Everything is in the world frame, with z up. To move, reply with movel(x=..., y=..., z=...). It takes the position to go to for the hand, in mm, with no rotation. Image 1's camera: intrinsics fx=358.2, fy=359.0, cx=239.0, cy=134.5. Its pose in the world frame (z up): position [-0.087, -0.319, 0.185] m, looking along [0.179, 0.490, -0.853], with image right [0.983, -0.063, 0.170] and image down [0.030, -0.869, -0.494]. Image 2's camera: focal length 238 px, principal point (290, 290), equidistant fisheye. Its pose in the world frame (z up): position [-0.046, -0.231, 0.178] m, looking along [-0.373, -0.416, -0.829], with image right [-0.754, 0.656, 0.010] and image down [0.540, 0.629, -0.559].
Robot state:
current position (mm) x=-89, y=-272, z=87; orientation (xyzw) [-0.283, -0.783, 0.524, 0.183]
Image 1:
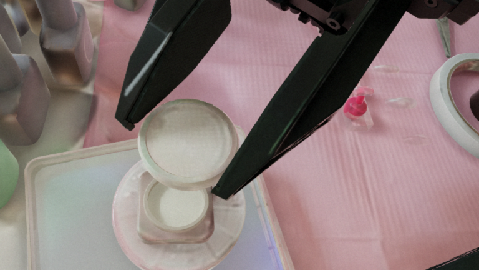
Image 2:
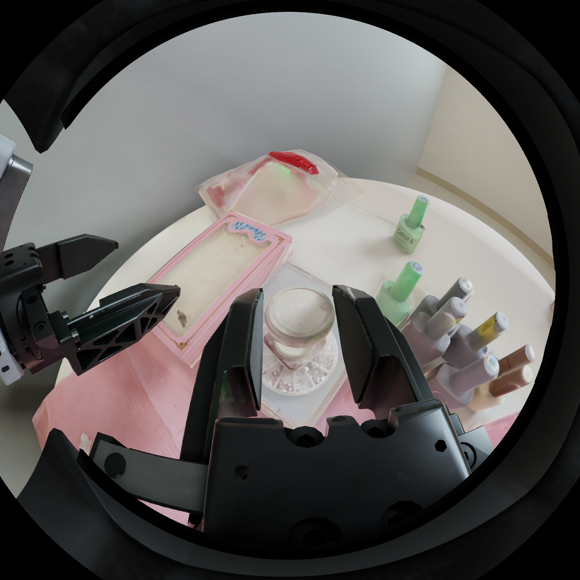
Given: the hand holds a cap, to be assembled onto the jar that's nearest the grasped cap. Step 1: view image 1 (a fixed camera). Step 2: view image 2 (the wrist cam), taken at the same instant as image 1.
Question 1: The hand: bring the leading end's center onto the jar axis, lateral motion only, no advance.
movel(x=-92, y=-277, z=87)
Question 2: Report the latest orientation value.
[-0.283, -0.783, 0.524, 0.183]
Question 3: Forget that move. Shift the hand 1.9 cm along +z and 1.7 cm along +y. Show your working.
Now at x=-89, y=-272, z=87
Move by x=0, y=17, z=19
x: -89 + 0 = -89
y: -272 + 17 = -255
z: 87 + 19 = 106
Answer: movel(x=-89, y=-255, z=106)
